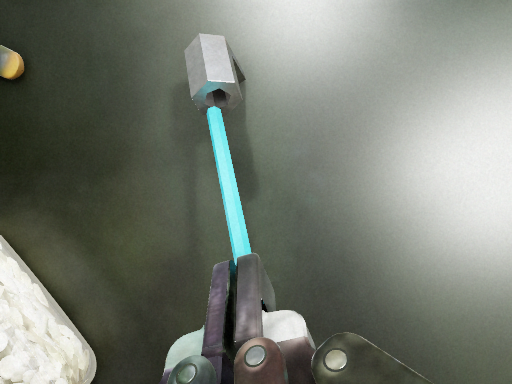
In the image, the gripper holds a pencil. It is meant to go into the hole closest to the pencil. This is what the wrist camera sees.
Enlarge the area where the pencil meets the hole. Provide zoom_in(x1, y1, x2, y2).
zoom_in(180, 70, 280, 170)
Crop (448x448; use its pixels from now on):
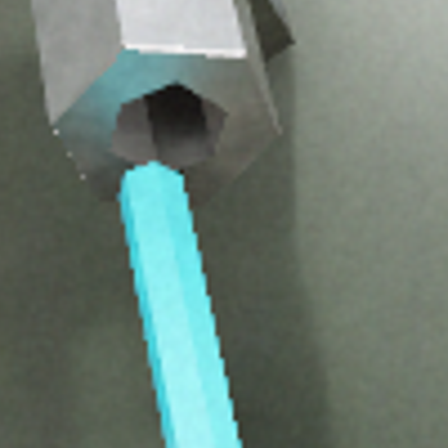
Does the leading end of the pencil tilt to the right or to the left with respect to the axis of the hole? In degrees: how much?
0°
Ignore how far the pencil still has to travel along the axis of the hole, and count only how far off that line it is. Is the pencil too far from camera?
Yes
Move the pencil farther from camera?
No
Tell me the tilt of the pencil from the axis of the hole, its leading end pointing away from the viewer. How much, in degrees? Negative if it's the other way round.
1
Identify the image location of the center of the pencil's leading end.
(150, 186)
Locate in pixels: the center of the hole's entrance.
(168, 131)
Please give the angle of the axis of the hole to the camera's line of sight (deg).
44°
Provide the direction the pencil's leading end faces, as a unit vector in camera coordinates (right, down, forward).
[-0.19, -0.83, 0.53]
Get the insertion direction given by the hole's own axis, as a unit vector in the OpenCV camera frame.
[-0.19, -0.83, 0.52]
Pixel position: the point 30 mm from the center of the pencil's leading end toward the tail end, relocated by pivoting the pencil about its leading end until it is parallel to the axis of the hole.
(190, 402)
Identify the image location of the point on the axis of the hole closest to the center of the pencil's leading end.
(172, 153)
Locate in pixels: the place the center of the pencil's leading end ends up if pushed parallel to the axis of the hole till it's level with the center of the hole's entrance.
(146, 164)
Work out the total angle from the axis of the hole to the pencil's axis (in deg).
1°
